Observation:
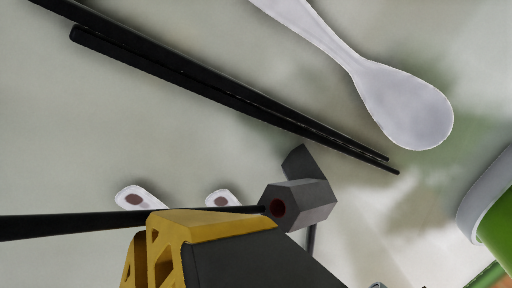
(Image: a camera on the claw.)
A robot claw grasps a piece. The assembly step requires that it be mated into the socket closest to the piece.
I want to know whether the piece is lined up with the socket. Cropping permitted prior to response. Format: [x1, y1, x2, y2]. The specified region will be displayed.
[220, 150, 320, 250]
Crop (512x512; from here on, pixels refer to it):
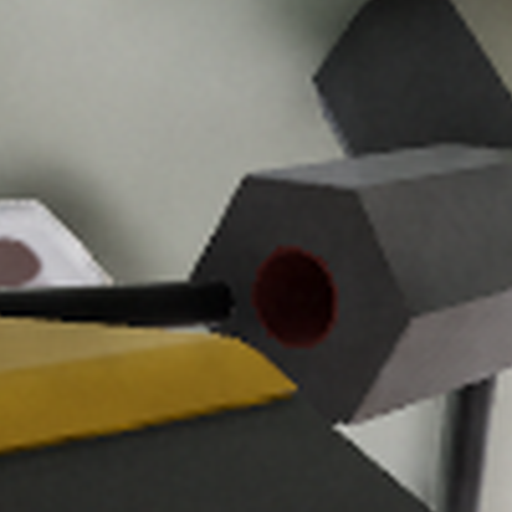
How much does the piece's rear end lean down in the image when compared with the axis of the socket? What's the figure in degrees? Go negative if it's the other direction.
-5
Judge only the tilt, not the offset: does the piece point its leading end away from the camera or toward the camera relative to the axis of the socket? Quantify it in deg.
0°
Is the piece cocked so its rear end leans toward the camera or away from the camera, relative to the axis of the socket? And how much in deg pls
0°
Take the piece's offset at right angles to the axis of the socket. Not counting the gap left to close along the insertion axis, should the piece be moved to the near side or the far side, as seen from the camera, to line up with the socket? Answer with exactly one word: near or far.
near
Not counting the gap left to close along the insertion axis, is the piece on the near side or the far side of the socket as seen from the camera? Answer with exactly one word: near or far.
far
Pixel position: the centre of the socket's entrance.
(294, 298)
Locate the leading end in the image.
(222, 301)
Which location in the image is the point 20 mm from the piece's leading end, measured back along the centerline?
(89, 311)
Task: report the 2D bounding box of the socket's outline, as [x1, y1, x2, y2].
[256, 251, 334, 344]
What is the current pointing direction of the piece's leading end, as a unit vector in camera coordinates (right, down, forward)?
[0.62, 0.10, 0.78]
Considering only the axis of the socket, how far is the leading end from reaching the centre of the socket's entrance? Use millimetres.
0.5 mm
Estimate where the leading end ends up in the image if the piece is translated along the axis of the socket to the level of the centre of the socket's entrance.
(225, 300)
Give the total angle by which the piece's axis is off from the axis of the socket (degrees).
5
